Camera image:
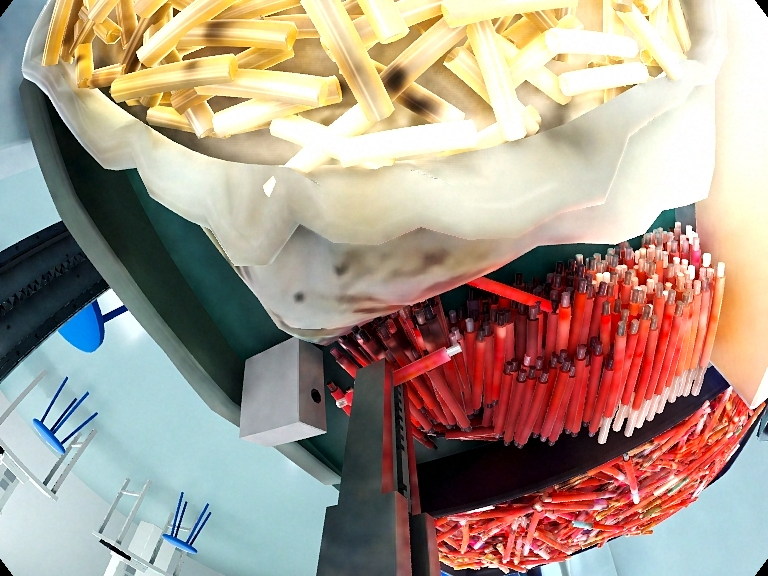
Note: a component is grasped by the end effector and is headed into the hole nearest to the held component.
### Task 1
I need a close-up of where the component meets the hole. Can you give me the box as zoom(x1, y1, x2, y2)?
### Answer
zoom(280, 370, 380, 470)
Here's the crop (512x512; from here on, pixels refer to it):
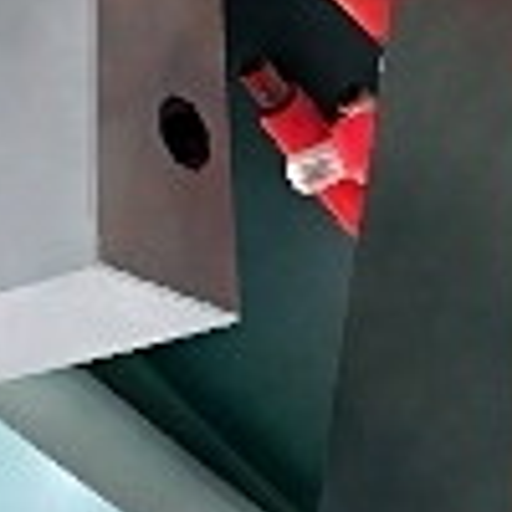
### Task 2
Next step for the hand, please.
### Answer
Tilt the component's tail end 4° toward the bottom of the picture and 4° nearer to the camera, pivoting on its leading end. Move the component 6.1 mm toward the top of the picture and 4.7 mm further from the camera. Then slide it straight in.
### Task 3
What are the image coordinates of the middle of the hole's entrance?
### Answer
[184, 133]
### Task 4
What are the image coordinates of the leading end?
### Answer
[294, 177]
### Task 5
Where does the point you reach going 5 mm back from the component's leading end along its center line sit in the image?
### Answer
[348, 154]
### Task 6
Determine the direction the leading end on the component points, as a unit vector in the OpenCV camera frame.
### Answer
[-0.86, 0.48, 0.19]
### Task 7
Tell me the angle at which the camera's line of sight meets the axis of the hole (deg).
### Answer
56°
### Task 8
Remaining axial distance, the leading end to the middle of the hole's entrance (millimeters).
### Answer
11.3 mm
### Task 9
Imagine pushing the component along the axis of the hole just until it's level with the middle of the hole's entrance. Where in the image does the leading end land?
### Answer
[179, 214]
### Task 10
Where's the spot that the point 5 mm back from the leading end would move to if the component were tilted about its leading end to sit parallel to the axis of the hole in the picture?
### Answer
[348, 159]
